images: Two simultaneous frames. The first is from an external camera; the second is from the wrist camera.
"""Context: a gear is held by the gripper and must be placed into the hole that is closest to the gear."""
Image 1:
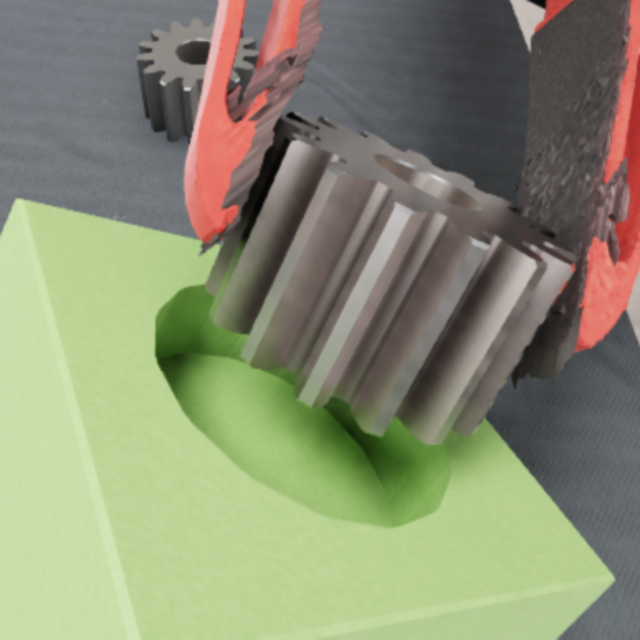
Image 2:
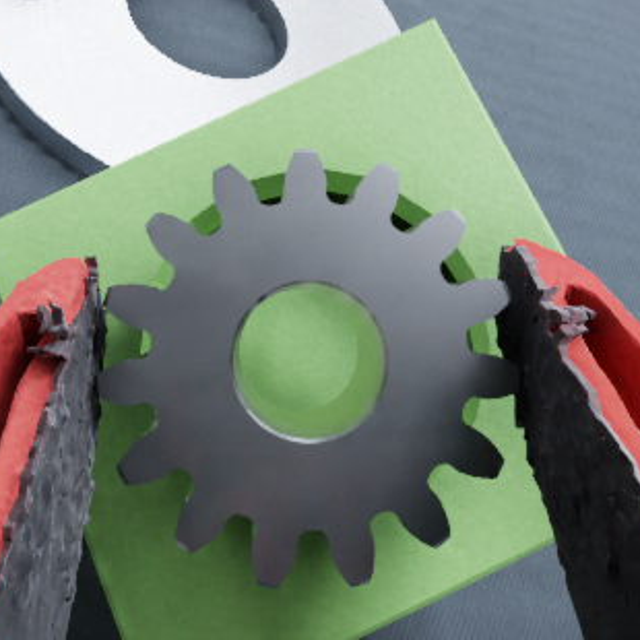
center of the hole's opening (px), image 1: [308, 385]
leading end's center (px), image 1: [344, 342]
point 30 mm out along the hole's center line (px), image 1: [423, 214]
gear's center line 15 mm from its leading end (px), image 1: [391, 251]
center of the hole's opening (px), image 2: [312, 337]
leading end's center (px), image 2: [298, 349]
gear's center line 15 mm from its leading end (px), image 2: [304, 355]
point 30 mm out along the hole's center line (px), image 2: [304, 325]
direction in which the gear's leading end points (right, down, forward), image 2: [-0.02, 0.19, 0.98]
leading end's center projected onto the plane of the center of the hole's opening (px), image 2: [301, 351]
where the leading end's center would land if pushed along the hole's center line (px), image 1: [317, 382]
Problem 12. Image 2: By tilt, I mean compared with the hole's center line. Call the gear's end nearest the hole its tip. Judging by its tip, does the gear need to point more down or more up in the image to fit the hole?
down
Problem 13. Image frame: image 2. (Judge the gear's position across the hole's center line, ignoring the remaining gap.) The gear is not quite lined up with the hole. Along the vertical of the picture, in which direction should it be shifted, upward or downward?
Upward
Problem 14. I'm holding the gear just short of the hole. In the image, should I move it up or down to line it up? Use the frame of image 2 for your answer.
up
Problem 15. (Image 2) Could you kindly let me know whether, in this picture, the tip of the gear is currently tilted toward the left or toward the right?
The tip is tilted toward the left.
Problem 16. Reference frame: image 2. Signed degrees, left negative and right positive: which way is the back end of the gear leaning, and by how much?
+5°
